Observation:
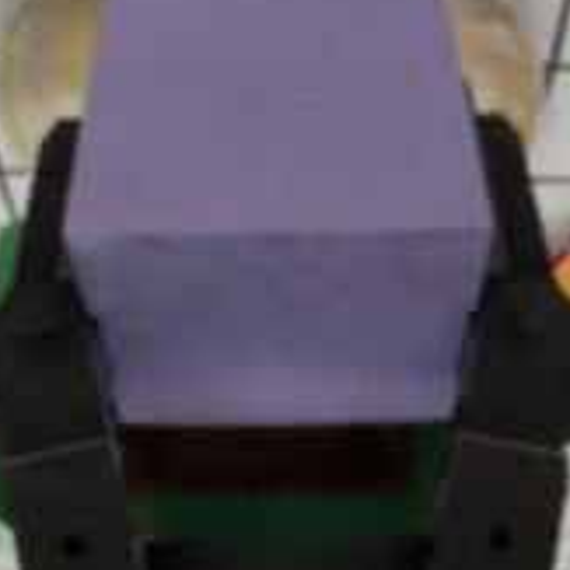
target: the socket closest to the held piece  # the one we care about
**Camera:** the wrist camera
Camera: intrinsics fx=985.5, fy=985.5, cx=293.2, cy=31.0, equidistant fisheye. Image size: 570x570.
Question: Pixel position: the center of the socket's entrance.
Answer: (238, 354)
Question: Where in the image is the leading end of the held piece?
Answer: (284, 301)
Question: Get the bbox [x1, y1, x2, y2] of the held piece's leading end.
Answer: [118, 190, 454, 427]
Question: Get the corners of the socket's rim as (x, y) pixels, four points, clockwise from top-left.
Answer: (102, 239), (380, 238), (401, 481), (74, 480)
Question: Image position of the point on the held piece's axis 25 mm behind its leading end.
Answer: (284, 205)
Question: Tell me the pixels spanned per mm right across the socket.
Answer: 5.8
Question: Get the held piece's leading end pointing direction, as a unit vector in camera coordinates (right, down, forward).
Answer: [-0.01, 0.76, 0.65]
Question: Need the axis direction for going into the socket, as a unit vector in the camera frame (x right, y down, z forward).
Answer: [-0.01, 0.74, 0.67]
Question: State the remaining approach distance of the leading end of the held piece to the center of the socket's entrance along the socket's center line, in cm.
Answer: 1.43 cm
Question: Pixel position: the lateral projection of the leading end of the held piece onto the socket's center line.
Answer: (235, 312)
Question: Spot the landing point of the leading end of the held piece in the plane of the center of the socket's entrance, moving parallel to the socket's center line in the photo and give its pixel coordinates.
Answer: (284, 344)
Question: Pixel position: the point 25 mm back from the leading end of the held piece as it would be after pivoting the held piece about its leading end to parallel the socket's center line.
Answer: (284, 209)
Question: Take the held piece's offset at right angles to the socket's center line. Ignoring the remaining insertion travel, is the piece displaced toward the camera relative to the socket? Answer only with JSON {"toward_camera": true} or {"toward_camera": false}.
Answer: {"toward_camera": false}
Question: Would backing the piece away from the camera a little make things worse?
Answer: Yes
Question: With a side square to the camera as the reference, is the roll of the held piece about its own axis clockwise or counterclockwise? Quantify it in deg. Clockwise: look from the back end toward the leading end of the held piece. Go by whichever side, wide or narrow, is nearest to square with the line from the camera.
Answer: 1° counterclockwise
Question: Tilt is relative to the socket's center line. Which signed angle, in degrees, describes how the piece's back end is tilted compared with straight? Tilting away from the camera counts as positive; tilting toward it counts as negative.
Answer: +2°
